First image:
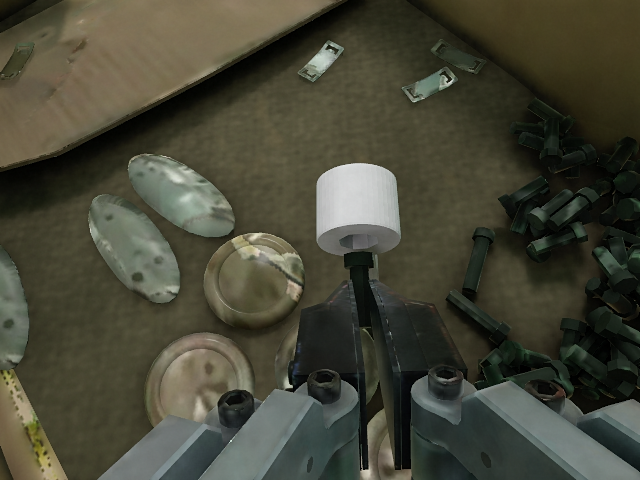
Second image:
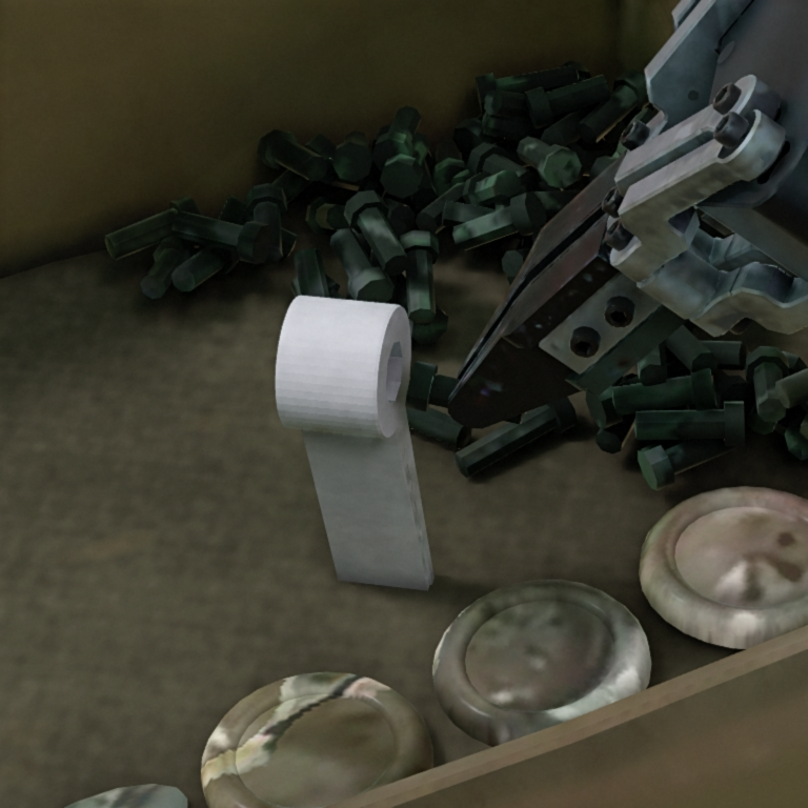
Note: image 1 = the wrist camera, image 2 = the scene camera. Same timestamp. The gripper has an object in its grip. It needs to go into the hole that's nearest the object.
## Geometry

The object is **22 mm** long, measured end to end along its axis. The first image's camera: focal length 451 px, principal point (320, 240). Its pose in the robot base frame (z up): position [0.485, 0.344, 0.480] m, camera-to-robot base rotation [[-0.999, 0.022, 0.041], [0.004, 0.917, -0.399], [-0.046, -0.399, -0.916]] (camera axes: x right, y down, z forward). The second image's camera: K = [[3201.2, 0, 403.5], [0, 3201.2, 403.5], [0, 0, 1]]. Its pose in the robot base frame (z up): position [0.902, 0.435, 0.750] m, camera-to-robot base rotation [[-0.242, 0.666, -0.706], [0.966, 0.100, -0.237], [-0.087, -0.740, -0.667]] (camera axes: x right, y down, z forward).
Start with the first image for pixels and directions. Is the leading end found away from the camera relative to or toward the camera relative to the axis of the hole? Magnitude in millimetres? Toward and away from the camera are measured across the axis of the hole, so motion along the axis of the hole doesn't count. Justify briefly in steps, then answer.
The first image: leading end at (358, 254), hole at (358, 241)
The second image: leading end at (411, 384), hole at (394, 371)
Let g be the gap along the axis, d the offset away from the first image's camera, and s the offset to the right in the first image
s ≈ -0.2 mm
In the first image it looks 3.8 mm out along the axis: 0.92 g + 0.39 d = 3.8
In the second image it looks 1.9 mm across the axis (down is positive): 0.7 d - 0.71 s = 1.9
Solving: g = 3.1 mm, d = 2.5 mm
=> Away, 2.5 mm
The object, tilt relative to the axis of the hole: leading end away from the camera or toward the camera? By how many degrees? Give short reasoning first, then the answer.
If it were straight, the object would be seen about 68° from end-on
It's seen about 79° from end-on
Its tail end leans 79 - 68 = 11° away from the camera, so its leading end points toward the camera
=> Toward, 11°
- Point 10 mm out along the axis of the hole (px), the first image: (359, 273)
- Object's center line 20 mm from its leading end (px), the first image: (362, 322)
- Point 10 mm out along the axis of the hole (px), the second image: (446, 377)
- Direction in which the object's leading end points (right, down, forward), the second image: [-0.97, -0.22, 0.10]
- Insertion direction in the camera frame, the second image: [-0.97, -0.10, 0.24]
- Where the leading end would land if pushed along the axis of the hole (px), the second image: (395, 382)
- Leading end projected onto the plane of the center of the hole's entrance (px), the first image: (358, 245)
